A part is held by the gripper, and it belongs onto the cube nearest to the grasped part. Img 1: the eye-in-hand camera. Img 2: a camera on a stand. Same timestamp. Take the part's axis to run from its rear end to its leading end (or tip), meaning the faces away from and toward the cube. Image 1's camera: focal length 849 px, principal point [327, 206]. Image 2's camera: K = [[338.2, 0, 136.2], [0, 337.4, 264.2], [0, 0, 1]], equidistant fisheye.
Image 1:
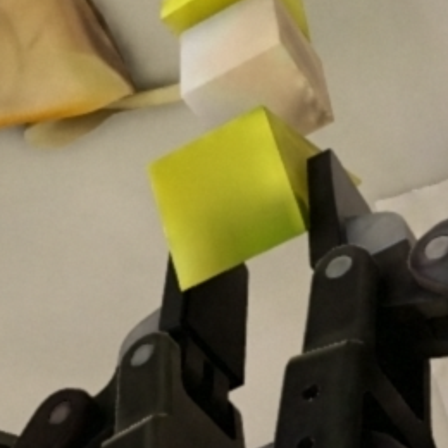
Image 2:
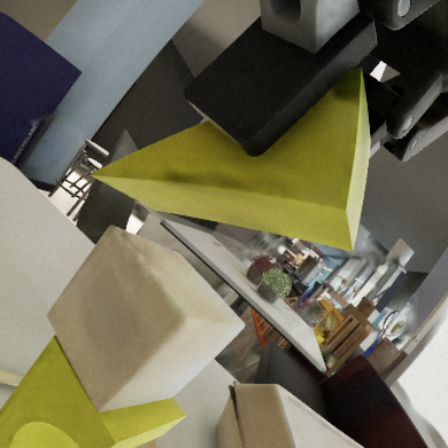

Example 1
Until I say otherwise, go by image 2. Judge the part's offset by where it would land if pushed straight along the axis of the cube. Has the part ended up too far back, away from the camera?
Yes

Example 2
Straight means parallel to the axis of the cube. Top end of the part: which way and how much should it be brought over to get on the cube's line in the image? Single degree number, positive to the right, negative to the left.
22°

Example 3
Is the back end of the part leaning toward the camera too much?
No

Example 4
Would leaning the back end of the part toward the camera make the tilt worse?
No

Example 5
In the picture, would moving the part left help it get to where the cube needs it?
No

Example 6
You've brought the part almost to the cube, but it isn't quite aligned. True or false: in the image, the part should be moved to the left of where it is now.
False
